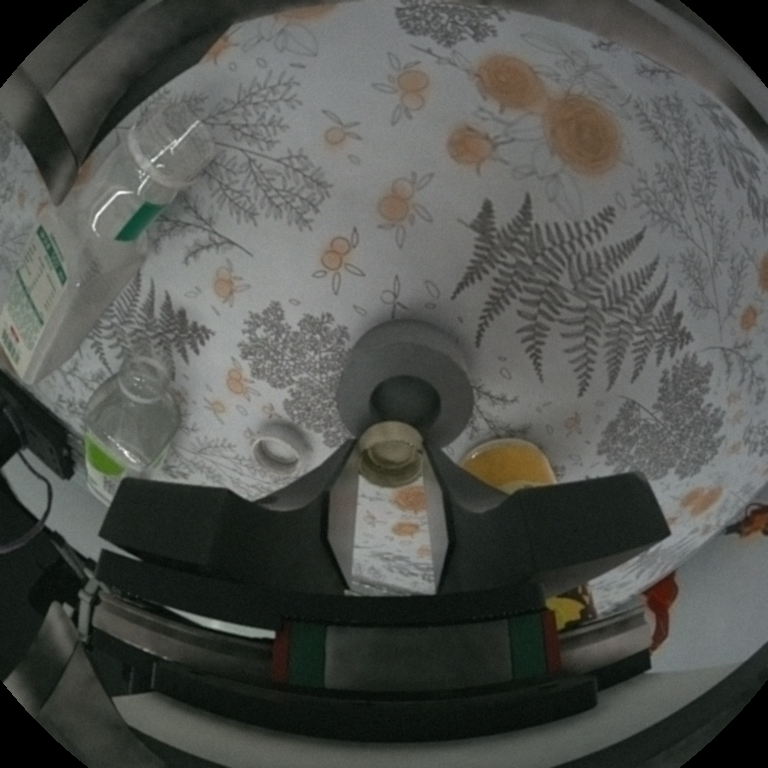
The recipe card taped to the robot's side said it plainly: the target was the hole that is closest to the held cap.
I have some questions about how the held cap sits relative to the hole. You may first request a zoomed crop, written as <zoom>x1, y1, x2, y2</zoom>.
<zoom>300, 370, 470, 540</zoom>
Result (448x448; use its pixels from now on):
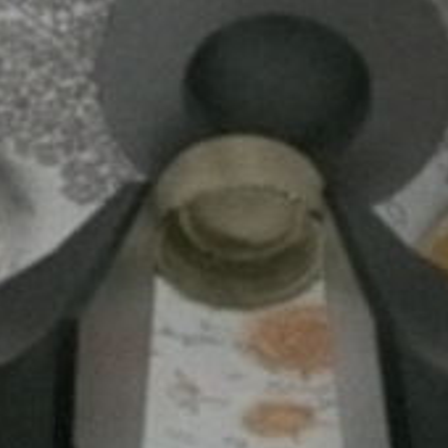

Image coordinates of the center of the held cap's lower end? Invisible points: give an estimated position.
(241, 201)

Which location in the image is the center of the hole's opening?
(276, 97)

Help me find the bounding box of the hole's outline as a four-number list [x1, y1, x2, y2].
[180, 13, 371, 171]

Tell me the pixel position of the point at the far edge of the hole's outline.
(269, 171)

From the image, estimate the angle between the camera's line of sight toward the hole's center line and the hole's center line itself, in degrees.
35

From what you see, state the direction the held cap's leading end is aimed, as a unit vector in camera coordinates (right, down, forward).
[0.03, -0.51, 0.86]

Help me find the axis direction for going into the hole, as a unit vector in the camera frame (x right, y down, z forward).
[0.08, -0.51, 0.86]

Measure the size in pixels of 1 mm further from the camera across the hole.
4.8

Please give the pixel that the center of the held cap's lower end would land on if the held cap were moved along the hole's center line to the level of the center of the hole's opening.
(243, 182)

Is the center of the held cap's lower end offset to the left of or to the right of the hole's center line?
Left

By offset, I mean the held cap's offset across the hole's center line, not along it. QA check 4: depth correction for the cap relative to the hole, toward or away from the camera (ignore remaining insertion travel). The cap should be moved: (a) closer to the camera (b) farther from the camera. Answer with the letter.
a

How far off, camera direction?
19.4 mm too far from the camera.

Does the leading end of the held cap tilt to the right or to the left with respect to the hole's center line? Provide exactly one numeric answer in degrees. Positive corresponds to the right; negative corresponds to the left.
-3

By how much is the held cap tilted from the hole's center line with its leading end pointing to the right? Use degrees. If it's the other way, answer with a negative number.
-3
